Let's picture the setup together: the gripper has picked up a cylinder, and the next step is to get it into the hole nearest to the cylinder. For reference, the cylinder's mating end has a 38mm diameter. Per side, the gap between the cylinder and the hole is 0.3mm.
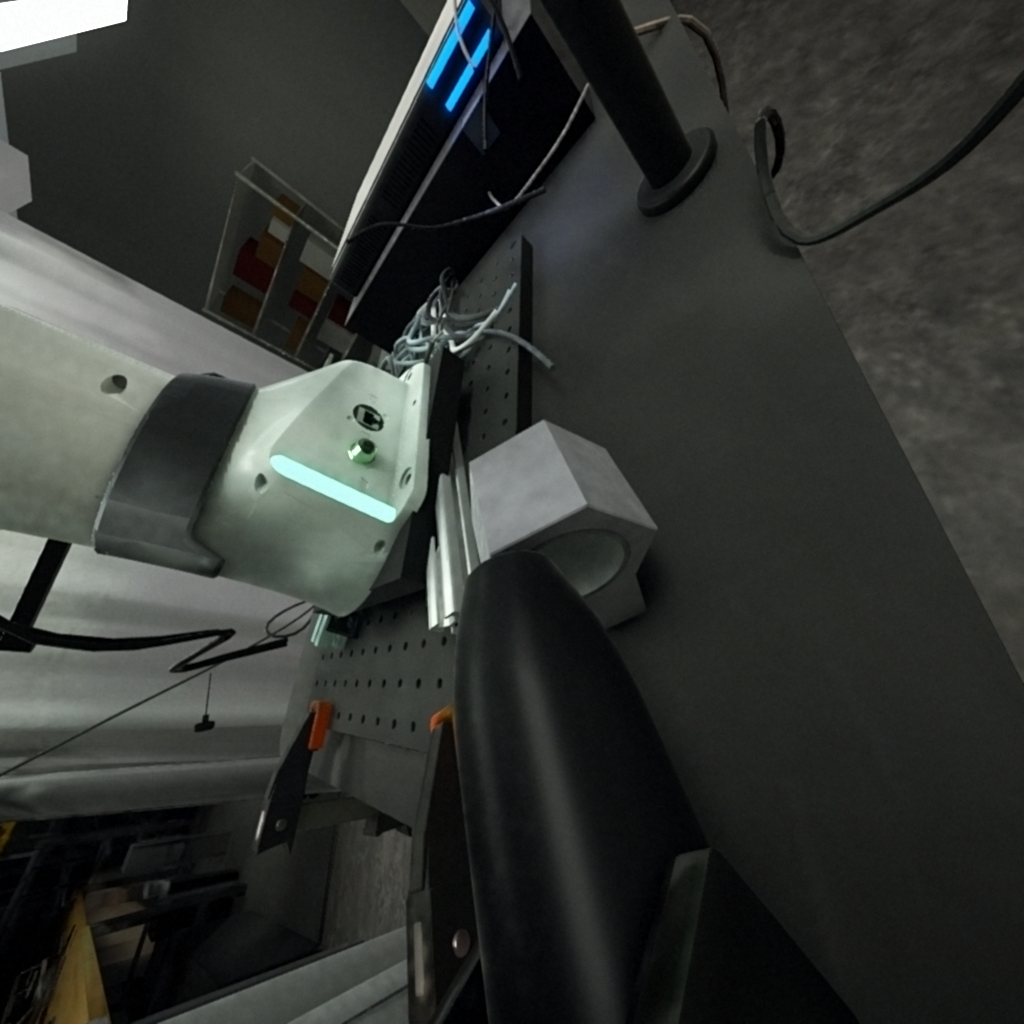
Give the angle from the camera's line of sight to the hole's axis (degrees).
59.0°
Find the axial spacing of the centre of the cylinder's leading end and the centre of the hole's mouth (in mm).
11.3 mm
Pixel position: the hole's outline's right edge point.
(624, 553)
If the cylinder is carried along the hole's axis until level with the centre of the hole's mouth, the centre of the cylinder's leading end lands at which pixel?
(500, 544)
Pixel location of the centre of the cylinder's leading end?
(509, 576)
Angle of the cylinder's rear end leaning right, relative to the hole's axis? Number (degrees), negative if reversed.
0.9
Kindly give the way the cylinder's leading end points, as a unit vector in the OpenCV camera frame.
[-0.24, -0.71, 0.66]
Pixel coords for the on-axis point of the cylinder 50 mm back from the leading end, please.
(573, 803)
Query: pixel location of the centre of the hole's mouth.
(570, 571)
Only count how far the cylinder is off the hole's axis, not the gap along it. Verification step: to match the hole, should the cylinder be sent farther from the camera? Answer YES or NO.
YES
